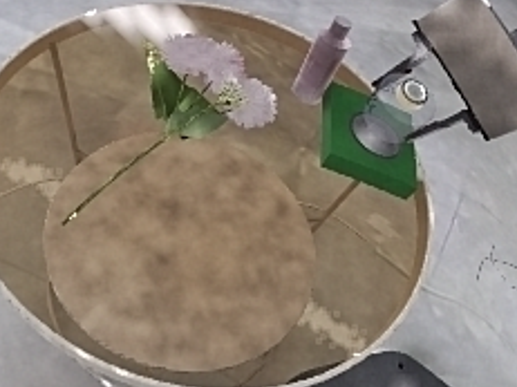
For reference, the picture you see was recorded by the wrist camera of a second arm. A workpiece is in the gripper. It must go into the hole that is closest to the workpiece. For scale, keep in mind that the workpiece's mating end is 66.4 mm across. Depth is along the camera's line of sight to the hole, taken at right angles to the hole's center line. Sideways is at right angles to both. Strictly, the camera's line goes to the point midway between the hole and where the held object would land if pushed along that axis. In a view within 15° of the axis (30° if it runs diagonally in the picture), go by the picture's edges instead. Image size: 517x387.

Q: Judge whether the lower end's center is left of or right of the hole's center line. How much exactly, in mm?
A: Hard to tell from this view: probably between 8 mm left and 4 mm right. I'd look again from closer, or from another side.

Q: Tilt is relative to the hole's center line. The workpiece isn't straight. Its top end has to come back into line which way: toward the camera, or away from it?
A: away

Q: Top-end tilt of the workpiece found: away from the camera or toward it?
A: The top end is tilted 22° toward the camera.

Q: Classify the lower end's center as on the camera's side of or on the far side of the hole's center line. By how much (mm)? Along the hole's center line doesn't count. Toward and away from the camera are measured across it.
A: Hard to tell from this view: probably between 7 mm to the camera's side and 14 mm to the far side. A closer look or another angle would help.

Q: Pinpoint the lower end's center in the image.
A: [388, 119]

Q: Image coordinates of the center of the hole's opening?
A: [376, 134]

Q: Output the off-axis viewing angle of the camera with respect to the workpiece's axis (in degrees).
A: 29

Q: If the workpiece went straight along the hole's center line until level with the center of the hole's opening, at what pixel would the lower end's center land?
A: [376, 134]

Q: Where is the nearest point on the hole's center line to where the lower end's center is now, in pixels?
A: [388, 119]
